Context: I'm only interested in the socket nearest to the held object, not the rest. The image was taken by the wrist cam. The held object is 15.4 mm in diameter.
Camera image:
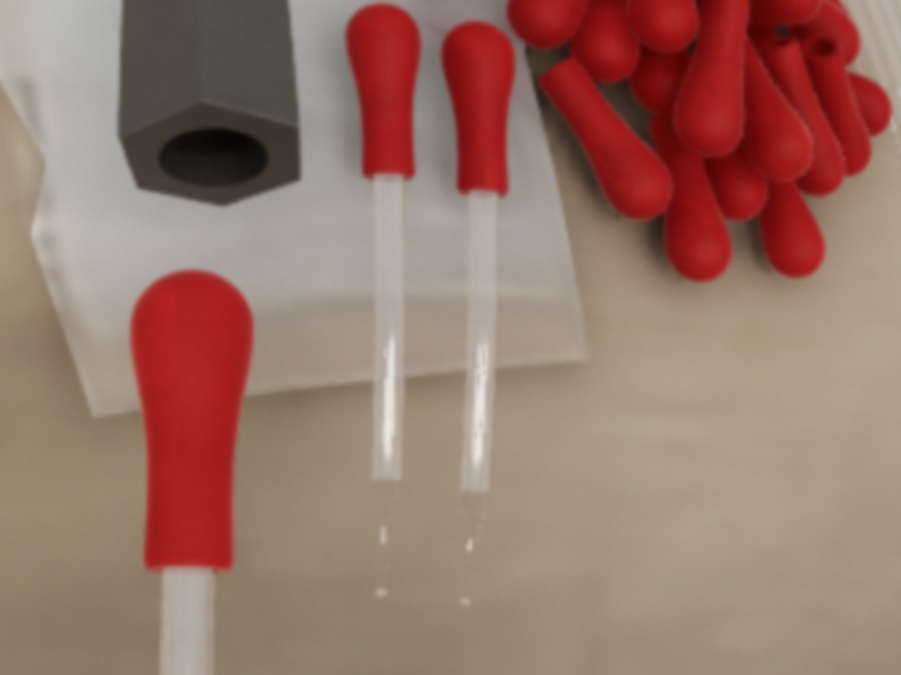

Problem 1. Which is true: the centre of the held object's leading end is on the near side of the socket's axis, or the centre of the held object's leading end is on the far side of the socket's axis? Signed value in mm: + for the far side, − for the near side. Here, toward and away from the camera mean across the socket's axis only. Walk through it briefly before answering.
Leading end at (192, 275), socket at (213, 159)
Gap along the axis ≈ 24.1 mm
Pushed straight in, it lands at (190, 122)
Its miss has a component of 36.8 px to the near side
Scale that way ≈ 3.86 px/mm
Offset = 36.8 / 3.86 = 9.5 mm
Final answer: -9.5
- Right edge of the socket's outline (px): (268, 159)
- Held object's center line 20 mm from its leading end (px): (190, 425)
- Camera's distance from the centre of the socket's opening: 13.5 cm
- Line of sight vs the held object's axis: 64°
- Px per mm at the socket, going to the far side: 3.6
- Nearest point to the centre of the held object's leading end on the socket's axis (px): (216, 305)
